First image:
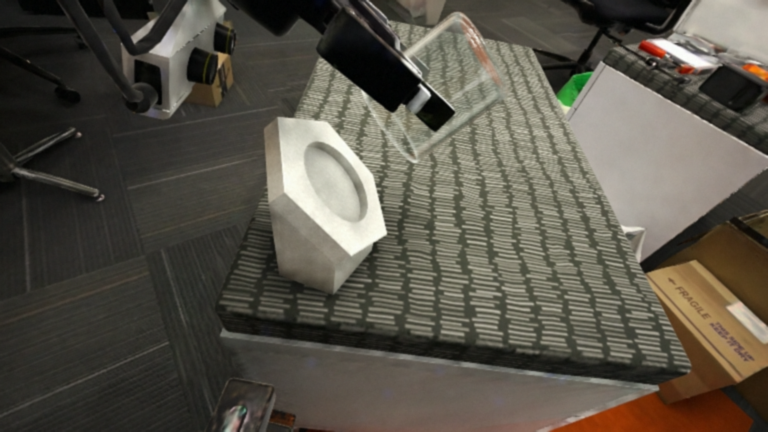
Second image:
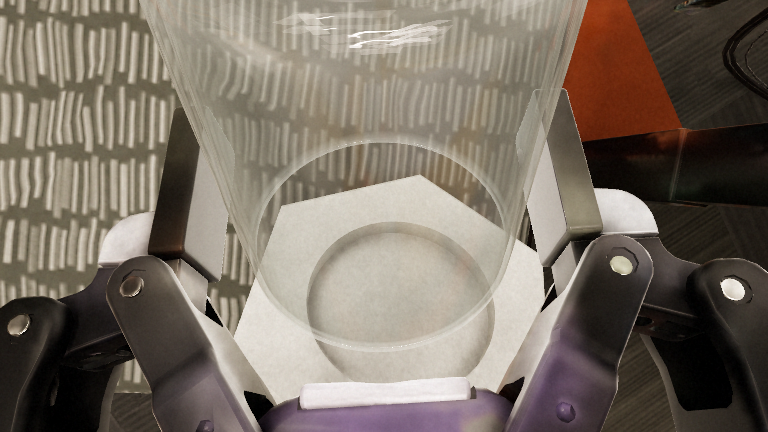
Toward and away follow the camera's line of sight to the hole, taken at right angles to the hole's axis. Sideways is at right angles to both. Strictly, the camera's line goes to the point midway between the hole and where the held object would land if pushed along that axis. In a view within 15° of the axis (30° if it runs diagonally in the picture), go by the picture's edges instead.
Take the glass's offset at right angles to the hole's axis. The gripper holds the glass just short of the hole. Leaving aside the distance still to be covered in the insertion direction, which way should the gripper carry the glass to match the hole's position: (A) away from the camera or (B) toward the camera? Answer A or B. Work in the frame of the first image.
B

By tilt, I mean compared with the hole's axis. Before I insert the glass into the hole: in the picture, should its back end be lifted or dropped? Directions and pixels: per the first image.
Dropped

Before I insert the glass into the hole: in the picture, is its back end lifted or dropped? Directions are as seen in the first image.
Lifted

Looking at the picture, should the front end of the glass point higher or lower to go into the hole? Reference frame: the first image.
higher

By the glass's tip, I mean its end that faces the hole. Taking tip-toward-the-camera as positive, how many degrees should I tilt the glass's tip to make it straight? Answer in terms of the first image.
-7 degrees

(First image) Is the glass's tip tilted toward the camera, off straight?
Yes.

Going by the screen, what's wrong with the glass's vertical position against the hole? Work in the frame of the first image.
It's high

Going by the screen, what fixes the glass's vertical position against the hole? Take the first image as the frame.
Bring it lower

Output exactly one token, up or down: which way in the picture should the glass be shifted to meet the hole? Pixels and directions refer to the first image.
down
